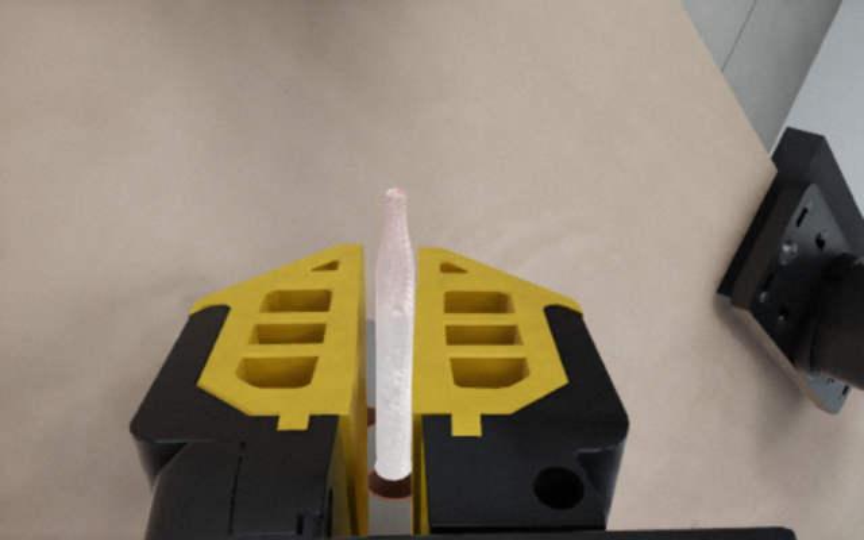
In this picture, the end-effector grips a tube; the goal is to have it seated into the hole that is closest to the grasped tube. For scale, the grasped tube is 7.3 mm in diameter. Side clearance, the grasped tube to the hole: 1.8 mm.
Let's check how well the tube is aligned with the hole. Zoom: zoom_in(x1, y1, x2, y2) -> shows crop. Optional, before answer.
zoom_in(240, 320, 460, 540)
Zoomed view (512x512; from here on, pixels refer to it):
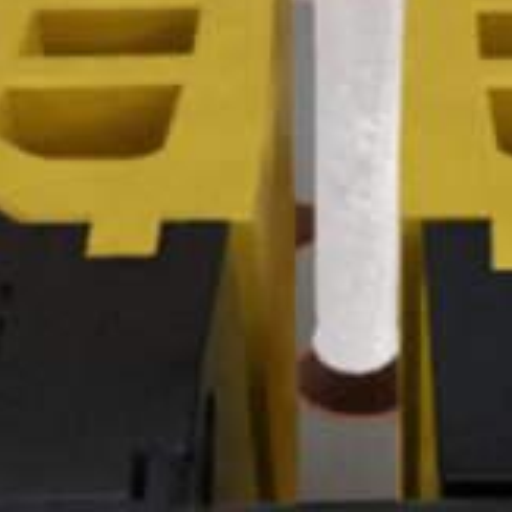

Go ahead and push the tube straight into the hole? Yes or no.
No. Tilt the tube's rear end 4° right and 11° to the far side, pivoting on its leading end. Move the tube 2.1 mm to the far side. Then slide it straight in.
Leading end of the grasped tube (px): (356, 342)
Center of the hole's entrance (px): (354, 379)
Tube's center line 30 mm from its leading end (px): (359, 62)
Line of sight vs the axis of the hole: 57°
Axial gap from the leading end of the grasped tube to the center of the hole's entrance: 5.1 mm
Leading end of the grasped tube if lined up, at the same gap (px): (359, 329)
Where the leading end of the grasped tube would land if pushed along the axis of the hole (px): (351, 392)
